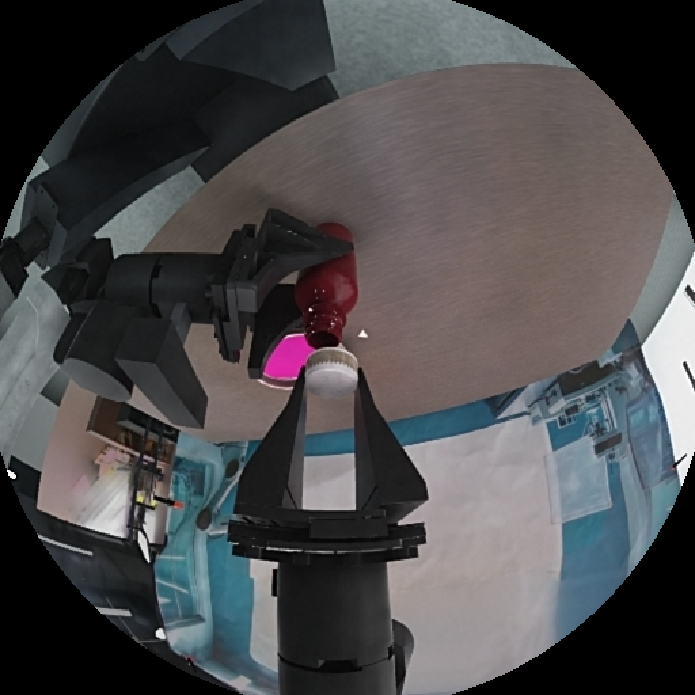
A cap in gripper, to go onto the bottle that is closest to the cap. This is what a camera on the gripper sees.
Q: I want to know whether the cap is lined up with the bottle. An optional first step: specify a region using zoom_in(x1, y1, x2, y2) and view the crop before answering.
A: zoom_in(250, 240, 400, 390)
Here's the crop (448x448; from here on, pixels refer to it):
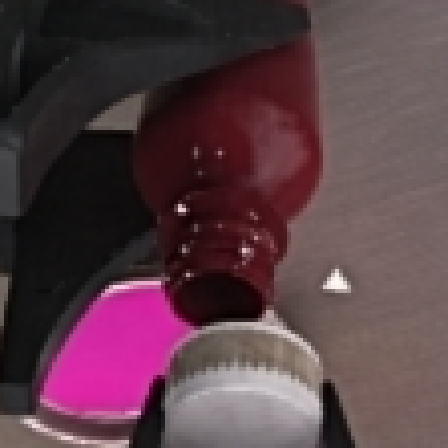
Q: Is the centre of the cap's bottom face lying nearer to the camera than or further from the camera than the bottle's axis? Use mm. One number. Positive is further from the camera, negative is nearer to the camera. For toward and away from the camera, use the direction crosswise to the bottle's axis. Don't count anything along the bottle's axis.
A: -15
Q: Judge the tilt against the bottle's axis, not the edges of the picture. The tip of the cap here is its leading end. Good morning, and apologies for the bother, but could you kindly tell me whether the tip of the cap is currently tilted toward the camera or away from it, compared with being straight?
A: Away
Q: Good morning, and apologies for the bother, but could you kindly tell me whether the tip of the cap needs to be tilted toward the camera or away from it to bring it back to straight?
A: Toward
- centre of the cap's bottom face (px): (243, 373)
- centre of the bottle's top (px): (217, 303)
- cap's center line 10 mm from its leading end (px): (241, 414)
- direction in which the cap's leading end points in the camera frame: [-0.01, -0.74, 0.68]
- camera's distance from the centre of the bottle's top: 17.5 cm
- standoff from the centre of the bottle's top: 28 mm
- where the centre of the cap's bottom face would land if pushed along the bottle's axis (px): (246, 262)
